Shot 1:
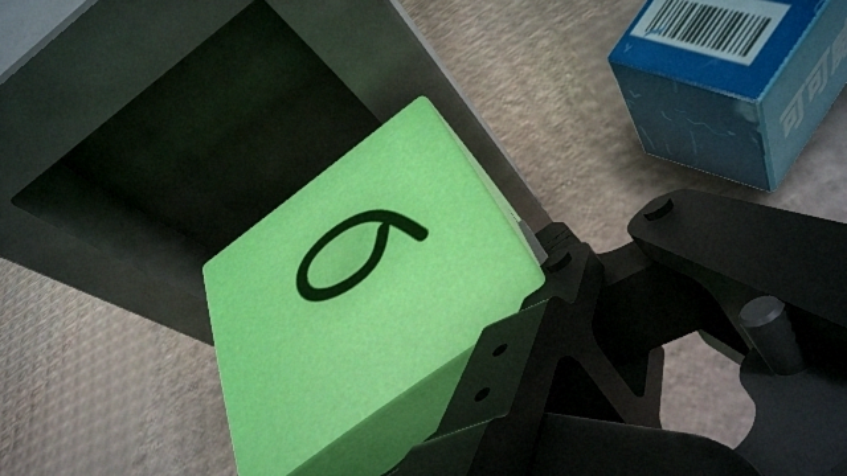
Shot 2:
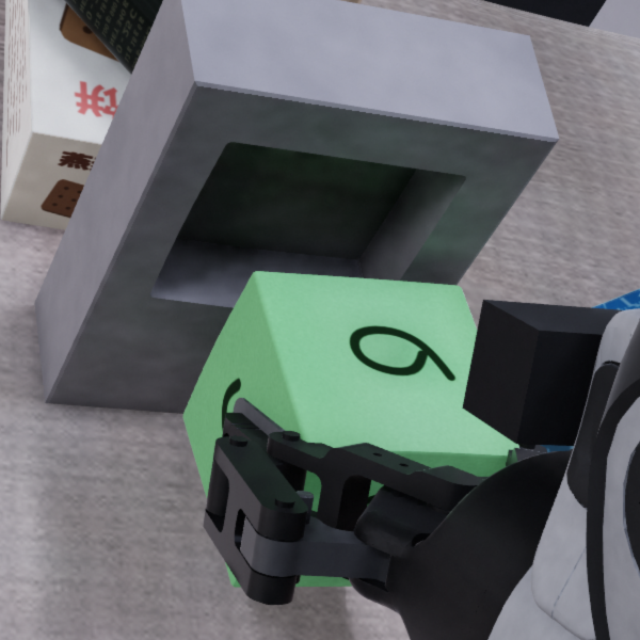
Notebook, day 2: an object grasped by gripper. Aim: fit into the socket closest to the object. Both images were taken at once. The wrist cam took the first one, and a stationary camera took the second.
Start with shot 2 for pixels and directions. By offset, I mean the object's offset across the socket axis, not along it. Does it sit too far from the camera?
Yes.

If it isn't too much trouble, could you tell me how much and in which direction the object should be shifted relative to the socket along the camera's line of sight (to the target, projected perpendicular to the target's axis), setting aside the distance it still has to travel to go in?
39 mm toward the camera

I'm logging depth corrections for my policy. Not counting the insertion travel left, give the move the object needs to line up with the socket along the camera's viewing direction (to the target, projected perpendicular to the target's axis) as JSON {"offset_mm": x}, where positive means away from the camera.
{"offset_mm": -39}

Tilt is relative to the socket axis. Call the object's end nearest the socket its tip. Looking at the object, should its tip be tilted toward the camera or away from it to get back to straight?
toward

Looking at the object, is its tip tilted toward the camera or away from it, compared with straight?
away

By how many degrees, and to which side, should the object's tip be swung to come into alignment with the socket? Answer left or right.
5 degrees, right

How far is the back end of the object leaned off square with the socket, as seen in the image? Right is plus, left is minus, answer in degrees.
5°

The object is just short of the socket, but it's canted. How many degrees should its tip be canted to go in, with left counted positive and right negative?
-5°
